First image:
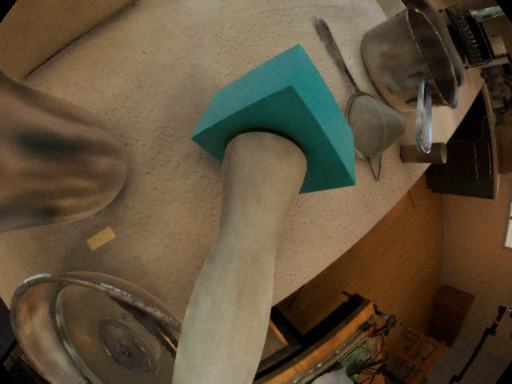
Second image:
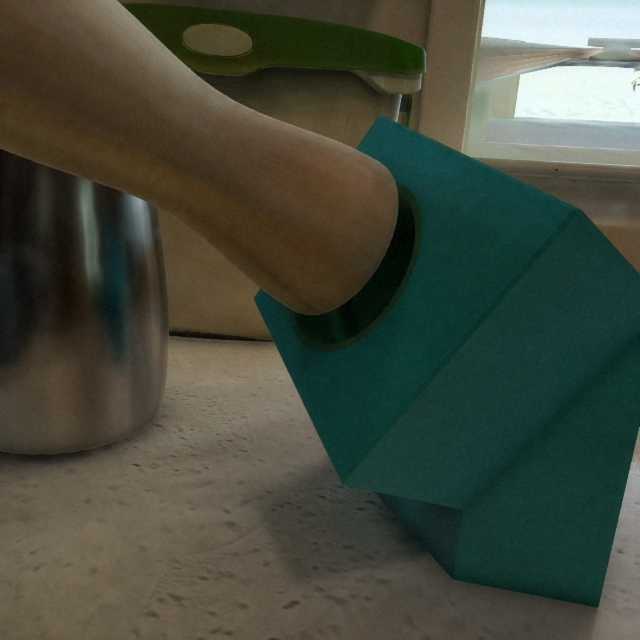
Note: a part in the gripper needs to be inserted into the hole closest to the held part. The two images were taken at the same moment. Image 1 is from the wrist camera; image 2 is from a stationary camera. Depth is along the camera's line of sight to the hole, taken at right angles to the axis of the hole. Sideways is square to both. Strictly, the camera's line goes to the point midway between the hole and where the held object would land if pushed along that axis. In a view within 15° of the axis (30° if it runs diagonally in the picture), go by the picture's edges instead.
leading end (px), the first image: x=266, y=156
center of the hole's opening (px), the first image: x=266, y=155
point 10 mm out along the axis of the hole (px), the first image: x=262, y=169
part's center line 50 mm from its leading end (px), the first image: x=244, y=245
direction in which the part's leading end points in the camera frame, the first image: [0.22, -0.87, 0.43]
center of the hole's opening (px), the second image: x=347, y=263
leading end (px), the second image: x=340, y=241
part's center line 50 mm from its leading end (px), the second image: x=172, y=141
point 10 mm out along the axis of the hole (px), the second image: x=320, y=248
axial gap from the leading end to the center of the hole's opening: 4 mm
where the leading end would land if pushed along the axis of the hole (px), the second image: x=351, y=248
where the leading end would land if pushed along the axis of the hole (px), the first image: x=268, y=151
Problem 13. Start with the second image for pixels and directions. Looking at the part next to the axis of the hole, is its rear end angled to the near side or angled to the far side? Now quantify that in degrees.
near side, 0.4°
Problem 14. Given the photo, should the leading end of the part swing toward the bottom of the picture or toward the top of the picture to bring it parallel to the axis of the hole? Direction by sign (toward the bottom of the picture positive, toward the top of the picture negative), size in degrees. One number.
0.6
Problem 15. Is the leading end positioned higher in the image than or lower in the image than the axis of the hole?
higher
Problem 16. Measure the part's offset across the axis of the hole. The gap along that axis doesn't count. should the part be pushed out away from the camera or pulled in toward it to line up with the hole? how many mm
pulled in toward the camera, 2 mm
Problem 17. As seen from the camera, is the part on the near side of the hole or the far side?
far
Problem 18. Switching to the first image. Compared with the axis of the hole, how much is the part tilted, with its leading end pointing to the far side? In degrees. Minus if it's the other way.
-0.7
